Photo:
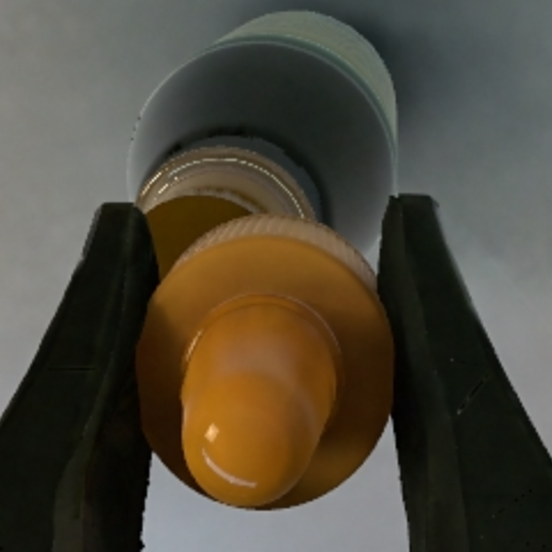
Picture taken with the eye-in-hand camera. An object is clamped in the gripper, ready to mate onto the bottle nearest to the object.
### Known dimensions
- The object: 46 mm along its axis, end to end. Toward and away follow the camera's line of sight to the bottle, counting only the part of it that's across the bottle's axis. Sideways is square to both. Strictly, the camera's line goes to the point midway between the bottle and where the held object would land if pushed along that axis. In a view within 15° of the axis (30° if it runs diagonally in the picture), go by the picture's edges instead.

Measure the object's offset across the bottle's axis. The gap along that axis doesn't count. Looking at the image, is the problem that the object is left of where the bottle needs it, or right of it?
It's right of it.
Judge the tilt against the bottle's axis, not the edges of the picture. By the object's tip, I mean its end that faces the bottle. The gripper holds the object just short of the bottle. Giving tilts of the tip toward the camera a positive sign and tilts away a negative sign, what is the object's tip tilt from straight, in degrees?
-10.3°
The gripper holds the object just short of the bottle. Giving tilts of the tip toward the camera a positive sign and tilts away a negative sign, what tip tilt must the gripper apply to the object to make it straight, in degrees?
+10.3°
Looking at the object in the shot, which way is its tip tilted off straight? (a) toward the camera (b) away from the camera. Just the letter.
b
